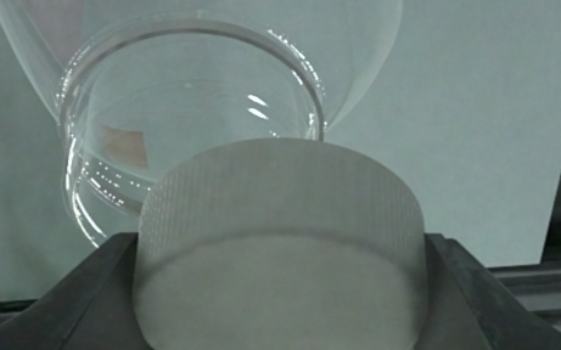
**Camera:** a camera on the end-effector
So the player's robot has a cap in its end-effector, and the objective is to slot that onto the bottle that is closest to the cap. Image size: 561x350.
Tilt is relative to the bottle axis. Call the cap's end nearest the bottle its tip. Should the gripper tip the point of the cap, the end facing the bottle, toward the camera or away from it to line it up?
Away from it
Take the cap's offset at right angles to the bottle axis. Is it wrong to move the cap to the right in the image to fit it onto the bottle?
Yes
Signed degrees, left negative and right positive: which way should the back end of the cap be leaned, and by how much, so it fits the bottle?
+4.4°
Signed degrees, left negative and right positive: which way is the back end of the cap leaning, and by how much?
-4.4°
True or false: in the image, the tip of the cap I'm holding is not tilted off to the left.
True
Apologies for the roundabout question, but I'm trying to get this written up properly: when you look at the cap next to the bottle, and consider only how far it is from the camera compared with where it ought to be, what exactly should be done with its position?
Move it closer to the camera
